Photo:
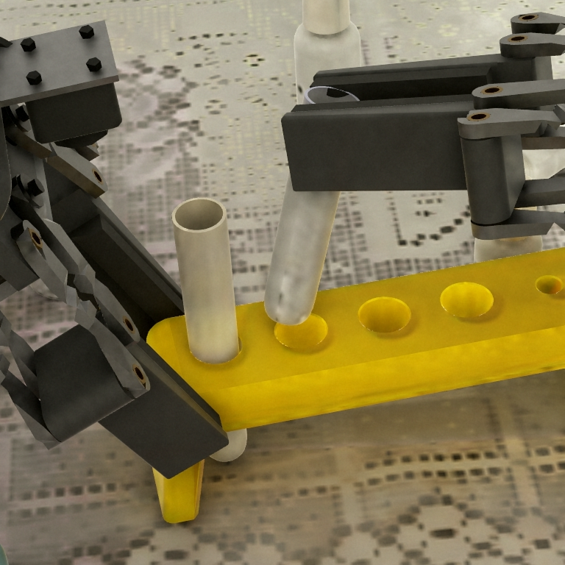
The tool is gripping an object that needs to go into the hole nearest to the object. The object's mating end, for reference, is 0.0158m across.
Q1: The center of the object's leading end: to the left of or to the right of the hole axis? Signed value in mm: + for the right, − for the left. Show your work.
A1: Bottom at (285, 316), hole at (301, 329)
Gap along the axis ≈ 5.1 mm
Pushed straight in, it lands at (286, 328)
Its miss has a component of 14.7 px to the left
Scale that way ≈ 3.17 px/mm
Offset = 14.7 / 3.17 = 4.6 mm
Answer: -4.6
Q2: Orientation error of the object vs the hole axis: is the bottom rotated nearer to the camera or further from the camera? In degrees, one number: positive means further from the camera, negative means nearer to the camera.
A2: -11
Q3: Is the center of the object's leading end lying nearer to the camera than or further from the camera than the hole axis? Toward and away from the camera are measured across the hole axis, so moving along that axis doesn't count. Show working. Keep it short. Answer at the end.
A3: Bottom at (285, 316), hole at (301, 329)
Gap along the axis ≈ 5.1 mm
Pushed straight in, it lands at (286, 328)
Its miss has a component of 2.0 px further from the camera
Scale that way ≈ 2.15 px/mm
Offset = 2.0 / 2.15 = 0.9 mm
Answer: further
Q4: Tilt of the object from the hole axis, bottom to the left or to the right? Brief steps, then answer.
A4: Bottom at (285, 316)
50 mm back along its center line: (315, 176)
If it were straight, that would be at (277, 191)
The difference has a component of 39.3 px to the right
At about 3.36 px/mm, that's 39.3 / 3.36 = 11.7 mm
Its rear end leans asin(11.7 / 50) = 14° that way, so its bottom points to the left
Answer: left
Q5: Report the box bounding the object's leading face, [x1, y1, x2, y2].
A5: [264, 305, 306, 328]
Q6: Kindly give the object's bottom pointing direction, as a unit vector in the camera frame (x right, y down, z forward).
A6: [-0.18, 0.85, 0.50]
